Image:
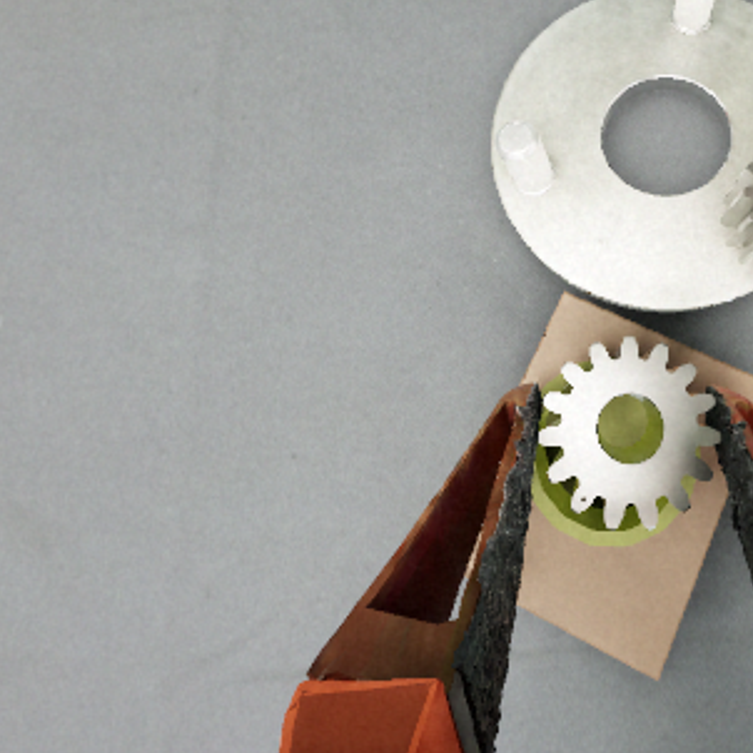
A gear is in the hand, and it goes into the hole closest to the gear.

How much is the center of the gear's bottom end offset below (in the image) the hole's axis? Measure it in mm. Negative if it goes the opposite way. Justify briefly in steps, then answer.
Leading end at (621, 419), hole at (609, 448)
Gap along the axis ≈ 2.8 mm
Pushed straight in, it lands at (621, 418)
Its miss has a component of 30.4 px toward the top of the picture
Scale that way ≈ 3.49 px/mm
Offset = 30.4 / 3.49 = 8.7 mm
Answer: -8.7

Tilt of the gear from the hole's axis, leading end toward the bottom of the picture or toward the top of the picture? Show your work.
Leading end at (621, 419)
20 mm back along its center line: (628, 425)
If it were straight, that would be at (622, 434)
The difference has a component of 8.4 px toward the top of the picture
At about 4.33 px/mm, that's 8.4 / 4.33 = 1.9 mm
Its back end leans asin(1.9 / 20) = 5° that way, so its leading end points toward the bottom of the picture
Answer: Down

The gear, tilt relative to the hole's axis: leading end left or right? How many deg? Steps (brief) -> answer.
Leading end at (621, 419)
20 mm back along its center line: (628, 425)
If it were straight, that would be at (622, 434)
The difference has a component of 5.8 px right
At about 4.14 px/mm, that's 5.8 / 4.14 = 1.4 mm
Its back end leans asin(1.4 / 20) = 4° that way, so its leading end points left
Answer: 4° left
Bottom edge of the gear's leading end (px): (622, 499)
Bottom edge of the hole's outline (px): (609, 532)
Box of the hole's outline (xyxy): [534, 371, 686, 531]
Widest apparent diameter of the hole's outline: 161 px
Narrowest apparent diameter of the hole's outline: 152 px
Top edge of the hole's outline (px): (609, 370)
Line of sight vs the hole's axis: 14°
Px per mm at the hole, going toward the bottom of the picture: 3.5
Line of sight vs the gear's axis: 6°
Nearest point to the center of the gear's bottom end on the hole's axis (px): (609, 450)
